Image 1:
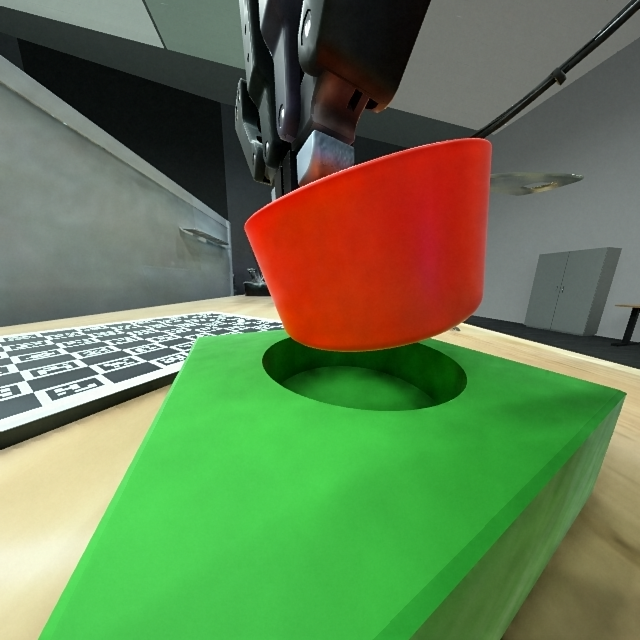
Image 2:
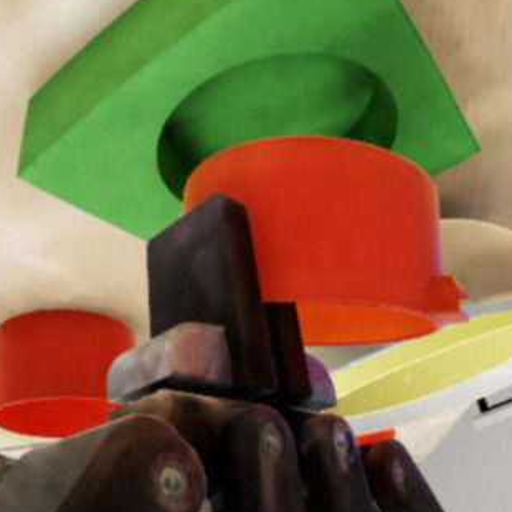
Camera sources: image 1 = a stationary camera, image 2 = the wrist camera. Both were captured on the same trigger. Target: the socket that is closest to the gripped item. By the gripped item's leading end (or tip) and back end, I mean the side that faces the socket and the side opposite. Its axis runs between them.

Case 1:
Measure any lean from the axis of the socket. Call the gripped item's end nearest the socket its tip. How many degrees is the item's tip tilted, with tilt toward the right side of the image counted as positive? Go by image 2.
16°
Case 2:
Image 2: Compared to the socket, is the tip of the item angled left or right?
Right.
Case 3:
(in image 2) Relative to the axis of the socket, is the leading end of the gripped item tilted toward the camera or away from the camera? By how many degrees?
10 degrees toward
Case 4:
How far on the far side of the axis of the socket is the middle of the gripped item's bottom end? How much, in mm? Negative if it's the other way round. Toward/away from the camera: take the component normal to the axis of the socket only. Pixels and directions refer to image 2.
-0.8
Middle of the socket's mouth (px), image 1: (355, 352)
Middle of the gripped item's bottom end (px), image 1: (369, 307)
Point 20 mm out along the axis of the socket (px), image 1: (358, 298)
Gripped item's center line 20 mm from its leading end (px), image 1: (359, 249)
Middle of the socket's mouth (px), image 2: (280, 150)
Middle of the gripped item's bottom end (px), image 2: (311, 193)
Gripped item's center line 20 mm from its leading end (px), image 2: (309, 271)
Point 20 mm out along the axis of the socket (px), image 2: (297, 210)
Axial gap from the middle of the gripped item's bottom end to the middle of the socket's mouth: 16.8 mm
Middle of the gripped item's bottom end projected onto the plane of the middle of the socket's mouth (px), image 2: (296, 143)
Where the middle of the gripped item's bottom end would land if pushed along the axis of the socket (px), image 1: (366, 351)
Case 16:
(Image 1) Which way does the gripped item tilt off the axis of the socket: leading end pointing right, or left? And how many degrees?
13 degrees right
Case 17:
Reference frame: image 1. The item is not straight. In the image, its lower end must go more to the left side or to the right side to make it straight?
left
